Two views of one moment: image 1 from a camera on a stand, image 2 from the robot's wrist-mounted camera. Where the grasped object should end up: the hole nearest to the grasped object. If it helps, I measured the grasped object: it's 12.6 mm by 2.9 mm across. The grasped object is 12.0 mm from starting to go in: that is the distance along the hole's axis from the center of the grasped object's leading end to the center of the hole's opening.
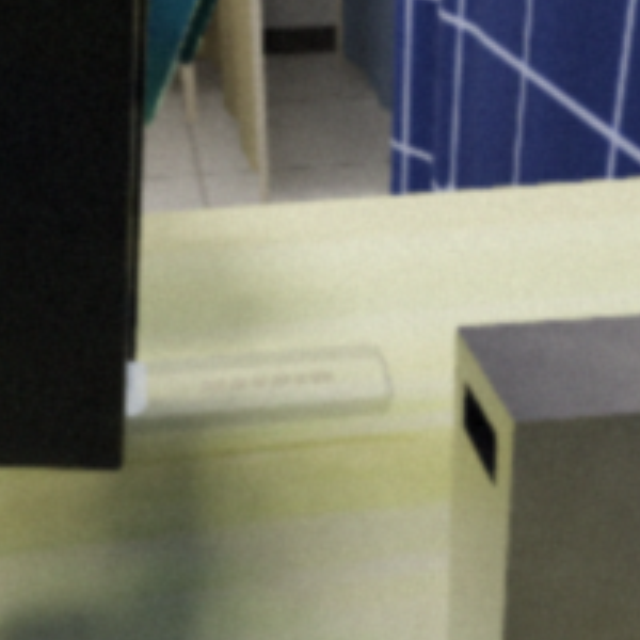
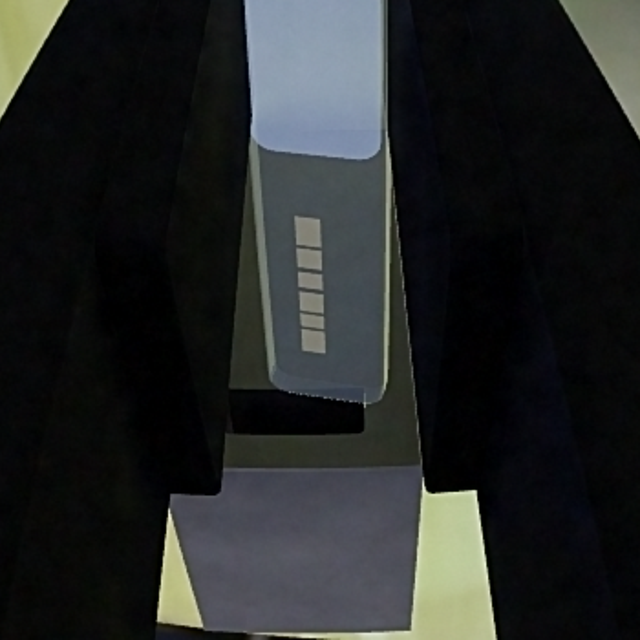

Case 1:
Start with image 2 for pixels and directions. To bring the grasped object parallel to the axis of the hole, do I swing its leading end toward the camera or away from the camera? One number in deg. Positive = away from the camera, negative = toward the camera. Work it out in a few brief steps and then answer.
Leading end at (328, 390)
30 mm back along its center line: (320, 168)
If it were straight, that would be at (319, 170)
The difference has a component of 2.3 px away from the camera
At about 6.09 px/mm, that's 2.3 / 6.09 = 0.4 mm
Its tail end leans asin(0.4 / 30) = 1° that way, so its leading end points toward the camera
Answer: 1

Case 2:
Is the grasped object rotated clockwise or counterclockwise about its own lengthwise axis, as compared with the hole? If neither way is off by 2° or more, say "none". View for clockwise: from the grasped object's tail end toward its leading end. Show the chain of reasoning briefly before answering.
Across its leading end, its midline runs from (273, 382) to (384, 398)
Matched to the hole, that would run from (271, 391) to (385, 389)
So it's rolled about 13° clockwise
Answer: clockwise

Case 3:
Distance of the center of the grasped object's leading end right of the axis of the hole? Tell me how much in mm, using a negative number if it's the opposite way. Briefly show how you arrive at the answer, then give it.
Leading end at (328, 390), hole at (294, 411)
Gap along the axis ≈ 12.0 mm
Pushed straight in, it lands at (331, 455)
Its miss has a component of 34.3 px right
Scale that way ≈ 8.29 px/mm
Offset = 34.3 / 8.29 = 4.1 mm
Answer: 4.1

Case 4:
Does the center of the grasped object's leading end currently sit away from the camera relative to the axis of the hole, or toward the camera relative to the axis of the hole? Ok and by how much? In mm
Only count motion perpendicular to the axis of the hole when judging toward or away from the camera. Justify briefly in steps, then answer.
Image 2: leading end at (328, 390), hole at (294, 411)
Image 1: leading end at (387, 375), hole at (479, 431)
Let g be the gap along the axis, d the offset away from image 2's camera, and s the offset to the right in image 2
s ≈ 4.1 mm
In image 2 it looks 2.1 mm out along the axis: 0.65 g + 0.76 d - 0.02 s = 2.1
In image 1 it looks 11.8 mm out along the axis: 0.97 g + 0.1 d + 0.21 s = 11.8
Solving: g = 12.0 mm, d = -7.4 mm
Answer: toward, 7.4 mm

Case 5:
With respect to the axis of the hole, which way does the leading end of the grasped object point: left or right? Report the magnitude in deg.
0°

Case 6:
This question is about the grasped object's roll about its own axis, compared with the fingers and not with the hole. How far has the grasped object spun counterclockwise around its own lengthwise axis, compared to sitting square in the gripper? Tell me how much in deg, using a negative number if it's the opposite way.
-14
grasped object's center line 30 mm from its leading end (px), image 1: (166, 393)
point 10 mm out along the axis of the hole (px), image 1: (407, 436)
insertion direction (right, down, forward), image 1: [0.99, -0.07, 0.12]
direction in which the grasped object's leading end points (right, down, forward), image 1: [0.99, -0.08, 0.11]
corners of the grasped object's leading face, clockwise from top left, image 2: (277, 373), (386, 389), (382, 407), (270, 390)
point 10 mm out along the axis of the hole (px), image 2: (289, 357)
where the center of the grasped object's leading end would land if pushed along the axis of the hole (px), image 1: (472, 369)

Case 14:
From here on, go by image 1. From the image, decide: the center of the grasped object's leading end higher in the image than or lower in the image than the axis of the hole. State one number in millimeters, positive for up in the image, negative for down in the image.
8.5

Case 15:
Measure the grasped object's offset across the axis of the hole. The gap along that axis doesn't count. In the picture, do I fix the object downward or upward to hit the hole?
Fix it downward in the picture.
